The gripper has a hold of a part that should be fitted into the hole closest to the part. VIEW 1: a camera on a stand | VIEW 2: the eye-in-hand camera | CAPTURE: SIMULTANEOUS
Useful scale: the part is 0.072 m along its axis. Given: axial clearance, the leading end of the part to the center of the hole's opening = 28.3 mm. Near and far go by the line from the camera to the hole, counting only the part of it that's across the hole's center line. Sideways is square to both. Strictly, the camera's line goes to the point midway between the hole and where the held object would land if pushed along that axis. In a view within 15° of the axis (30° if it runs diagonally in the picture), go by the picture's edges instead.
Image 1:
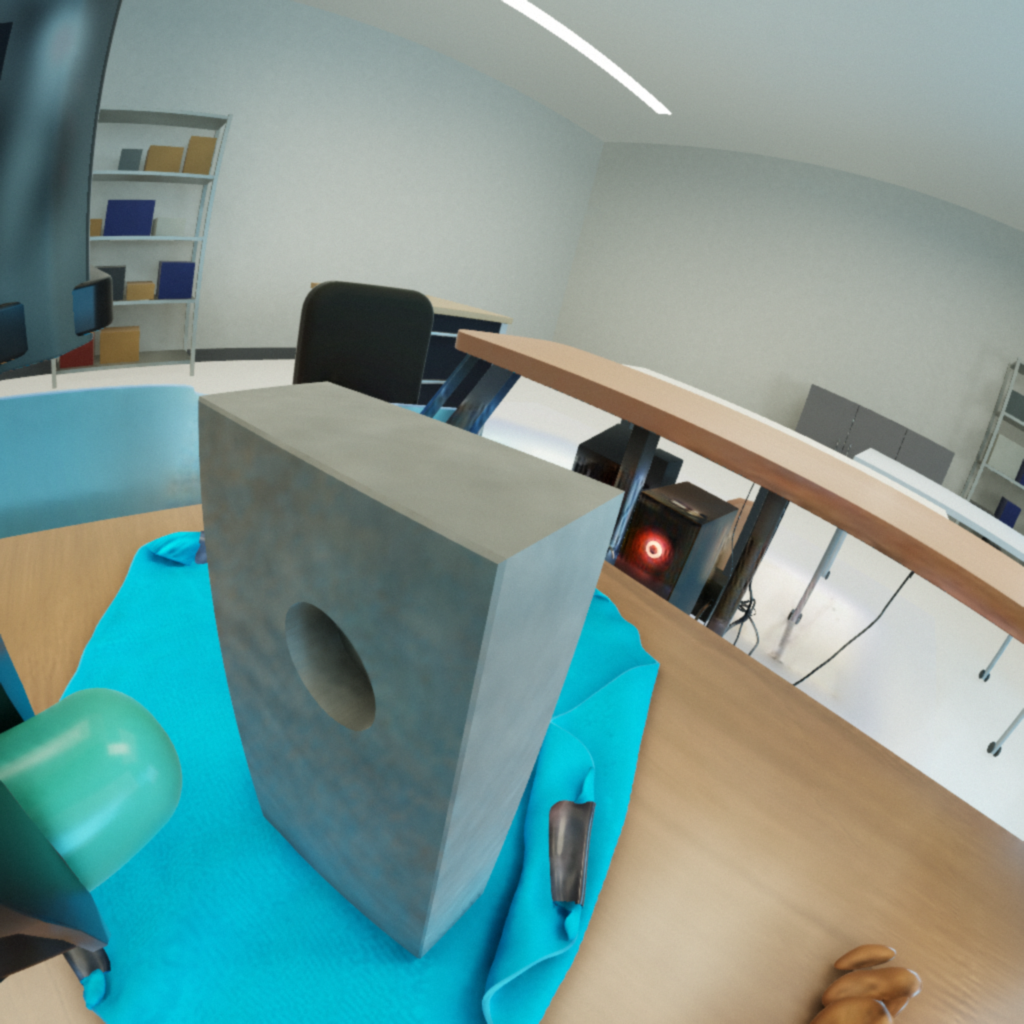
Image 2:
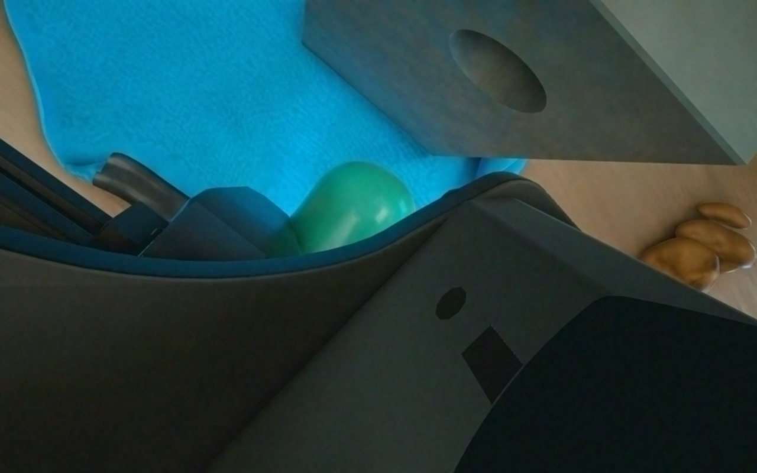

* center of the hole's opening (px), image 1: (326,668)
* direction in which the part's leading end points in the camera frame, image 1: [0.66, -0.28, 0.69]
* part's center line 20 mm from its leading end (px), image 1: (58,791)

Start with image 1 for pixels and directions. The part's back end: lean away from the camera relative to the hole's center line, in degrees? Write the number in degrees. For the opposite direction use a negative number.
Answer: 9

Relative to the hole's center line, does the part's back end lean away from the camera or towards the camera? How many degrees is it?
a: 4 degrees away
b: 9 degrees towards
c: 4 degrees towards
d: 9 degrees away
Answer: d
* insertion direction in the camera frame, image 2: [0.61, -0.79, -0.03]
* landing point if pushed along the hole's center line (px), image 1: (317,663)
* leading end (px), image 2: (400,179)
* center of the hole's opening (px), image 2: (495,74)

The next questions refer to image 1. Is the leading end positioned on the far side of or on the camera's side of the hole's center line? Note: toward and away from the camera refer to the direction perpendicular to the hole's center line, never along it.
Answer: far side

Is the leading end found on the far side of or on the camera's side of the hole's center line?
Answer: far side
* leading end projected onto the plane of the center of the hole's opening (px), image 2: (486,66)
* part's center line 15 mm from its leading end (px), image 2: (347,231)
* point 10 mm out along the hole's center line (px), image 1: (277,695)
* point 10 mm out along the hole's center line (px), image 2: (465,114)
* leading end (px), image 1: (171,739)
